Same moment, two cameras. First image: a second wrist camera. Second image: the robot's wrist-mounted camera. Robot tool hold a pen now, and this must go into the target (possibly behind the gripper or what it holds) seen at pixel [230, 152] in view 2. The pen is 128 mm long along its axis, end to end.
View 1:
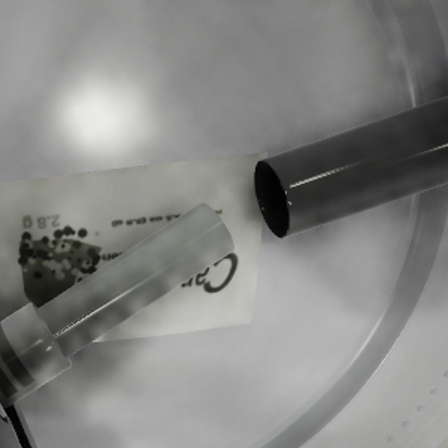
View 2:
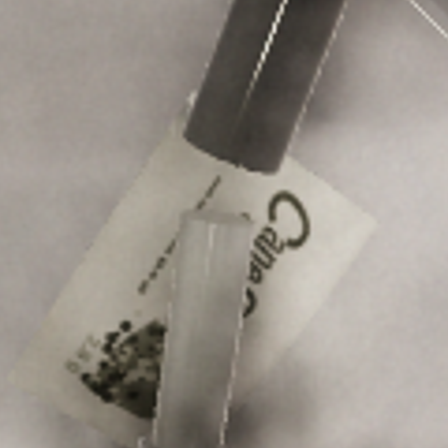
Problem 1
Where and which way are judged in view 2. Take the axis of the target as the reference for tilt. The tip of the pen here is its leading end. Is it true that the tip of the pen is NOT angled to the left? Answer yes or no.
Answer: no
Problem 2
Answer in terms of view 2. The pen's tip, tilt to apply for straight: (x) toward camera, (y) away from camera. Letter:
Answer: x
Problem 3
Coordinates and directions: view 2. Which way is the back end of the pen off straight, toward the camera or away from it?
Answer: Toward the camera, by 5°.
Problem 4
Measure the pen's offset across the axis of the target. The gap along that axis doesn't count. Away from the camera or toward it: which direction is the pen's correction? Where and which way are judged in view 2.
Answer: Toward the camera.
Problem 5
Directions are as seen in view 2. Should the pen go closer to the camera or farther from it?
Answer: Closer
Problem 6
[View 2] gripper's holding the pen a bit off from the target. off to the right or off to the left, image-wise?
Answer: to the right
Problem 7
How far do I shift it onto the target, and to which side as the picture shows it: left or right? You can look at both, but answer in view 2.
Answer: 2 mm to the left
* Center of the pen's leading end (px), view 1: (216, 227)
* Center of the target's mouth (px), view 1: (271, 199)
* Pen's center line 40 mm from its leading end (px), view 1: (34, 344)
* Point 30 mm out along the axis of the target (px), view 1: (109, 254)
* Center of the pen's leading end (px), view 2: (218, 217)
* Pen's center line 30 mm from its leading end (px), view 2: (191, 410)
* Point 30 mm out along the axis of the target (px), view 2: (157, 335)
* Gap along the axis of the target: 10 mm
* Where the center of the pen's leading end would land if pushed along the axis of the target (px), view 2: (243, 154)
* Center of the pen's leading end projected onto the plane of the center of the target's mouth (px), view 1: (270, 209)
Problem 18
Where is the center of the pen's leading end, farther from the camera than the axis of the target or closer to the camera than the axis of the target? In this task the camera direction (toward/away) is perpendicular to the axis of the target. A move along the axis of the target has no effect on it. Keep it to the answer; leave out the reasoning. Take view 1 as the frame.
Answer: Farther
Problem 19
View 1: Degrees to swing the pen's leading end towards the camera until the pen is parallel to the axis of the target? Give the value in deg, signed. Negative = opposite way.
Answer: 4
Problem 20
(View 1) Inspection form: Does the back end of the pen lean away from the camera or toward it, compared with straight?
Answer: The back end leans 4° toward the camera.
